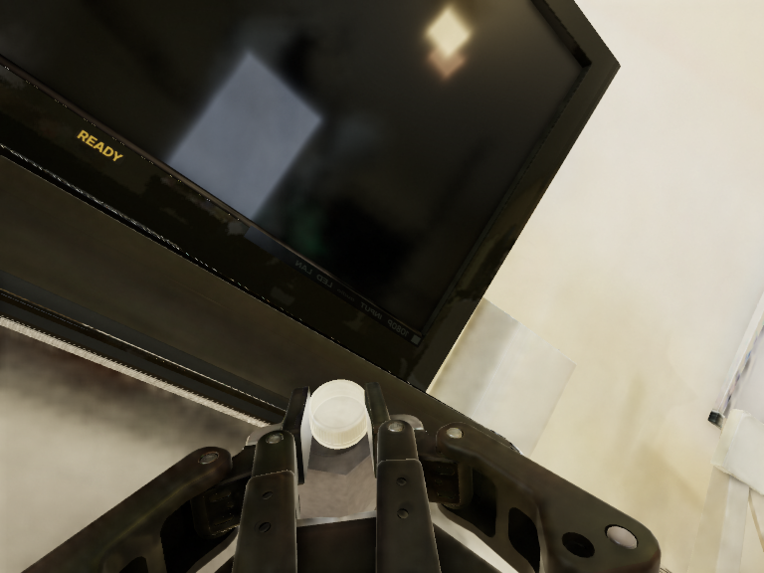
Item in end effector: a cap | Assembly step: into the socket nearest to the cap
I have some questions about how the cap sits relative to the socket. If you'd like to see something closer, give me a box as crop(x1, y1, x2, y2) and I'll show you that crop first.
crop(270, 360, 400, 490)
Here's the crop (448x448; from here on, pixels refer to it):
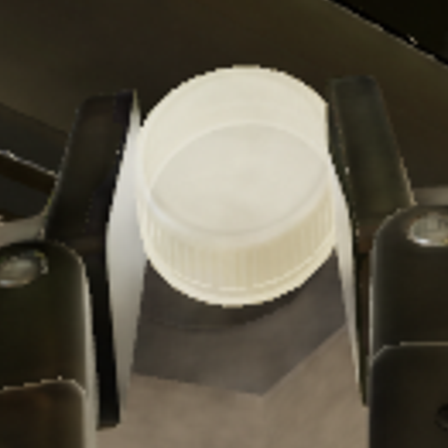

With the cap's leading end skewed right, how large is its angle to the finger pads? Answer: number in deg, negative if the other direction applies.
0.6

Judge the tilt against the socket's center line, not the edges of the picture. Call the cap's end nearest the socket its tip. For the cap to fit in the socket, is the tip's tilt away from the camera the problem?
Yes

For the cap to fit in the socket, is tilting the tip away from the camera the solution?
No

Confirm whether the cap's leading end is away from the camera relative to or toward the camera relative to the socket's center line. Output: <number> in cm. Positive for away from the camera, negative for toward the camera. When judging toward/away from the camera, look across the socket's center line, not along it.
-0.2

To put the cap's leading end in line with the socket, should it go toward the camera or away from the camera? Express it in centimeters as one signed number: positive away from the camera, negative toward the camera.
0.2

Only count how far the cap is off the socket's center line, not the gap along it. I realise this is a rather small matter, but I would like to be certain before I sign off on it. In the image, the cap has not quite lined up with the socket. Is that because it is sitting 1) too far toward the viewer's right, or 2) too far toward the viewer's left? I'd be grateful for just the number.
1

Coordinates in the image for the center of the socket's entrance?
[219, 245]

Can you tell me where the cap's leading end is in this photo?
[242, 206]

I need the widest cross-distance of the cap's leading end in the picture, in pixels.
207 px

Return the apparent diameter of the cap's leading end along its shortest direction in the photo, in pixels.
183 px

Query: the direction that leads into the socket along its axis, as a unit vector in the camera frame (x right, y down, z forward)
[0.00, 0.94, 0.34]

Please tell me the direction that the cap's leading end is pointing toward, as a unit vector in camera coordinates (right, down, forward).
[-0.02, 0.79, 0.61]

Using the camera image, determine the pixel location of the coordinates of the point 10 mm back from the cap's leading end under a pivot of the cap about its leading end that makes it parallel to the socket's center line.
[239, 143]

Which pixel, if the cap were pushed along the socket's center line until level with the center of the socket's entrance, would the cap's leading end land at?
[245, 255]
